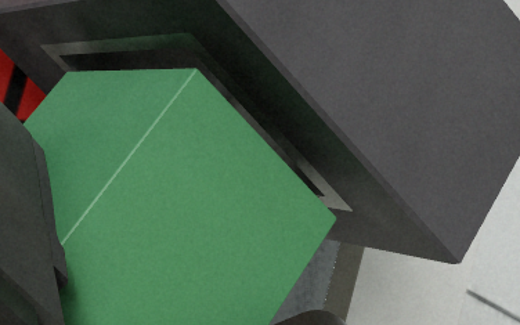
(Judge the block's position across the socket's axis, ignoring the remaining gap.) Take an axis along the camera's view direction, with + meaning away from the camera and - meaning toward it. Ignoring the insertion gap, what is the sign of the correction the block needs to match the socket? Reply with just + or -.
+
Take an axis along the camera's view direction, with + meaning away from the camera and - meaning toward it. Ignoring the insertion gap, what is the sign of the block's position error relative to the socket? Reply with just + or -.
-
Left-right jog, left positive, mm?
2.5 mm
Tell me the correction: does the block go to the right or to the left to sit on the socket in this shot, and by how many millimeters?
To the left, 2.5 millimeters
